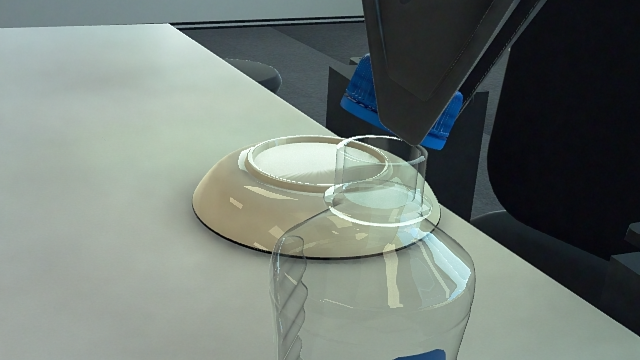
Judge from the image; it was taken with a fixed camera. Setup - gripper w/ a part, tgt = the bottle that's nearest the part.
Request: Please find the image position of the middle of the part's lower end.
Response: (390, 126)
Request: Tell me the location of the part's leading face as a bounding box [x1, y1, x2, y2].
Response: [339, 103, 441, 149]
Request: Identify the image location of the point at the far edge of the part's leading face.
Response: (388, 119)
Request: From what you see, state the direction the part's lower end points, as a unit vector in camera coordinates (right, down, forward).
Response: [-0.39, 0.90, 0.21]
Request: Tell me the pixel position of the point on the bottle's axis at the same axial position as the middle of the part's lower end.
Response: (384, 125)
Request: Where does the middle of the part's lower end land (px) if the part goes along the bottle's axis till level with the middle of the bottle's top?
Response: (388, 150)
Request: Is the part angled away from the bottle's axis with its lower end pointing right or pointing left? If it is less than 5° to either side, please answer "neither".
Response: Left
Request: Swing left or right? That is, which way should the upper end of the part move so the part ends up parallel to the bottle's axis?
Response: Left
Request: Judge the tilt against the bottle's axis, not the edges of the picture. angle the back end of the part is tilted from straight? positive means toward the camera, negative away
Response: -11°
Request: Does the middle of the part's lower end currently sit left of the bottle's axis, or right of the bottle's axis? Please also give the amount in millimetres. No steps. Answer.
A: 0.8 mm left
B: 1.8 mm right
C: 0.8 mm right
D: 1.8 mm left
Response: B
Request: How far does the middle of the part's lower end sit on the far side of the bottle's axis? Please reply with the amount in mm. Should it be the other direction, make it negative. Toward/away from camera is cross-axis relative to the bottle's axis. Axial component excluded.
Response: -0.3
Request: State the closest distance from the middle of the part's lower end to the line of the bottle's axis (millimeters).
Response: 1.9
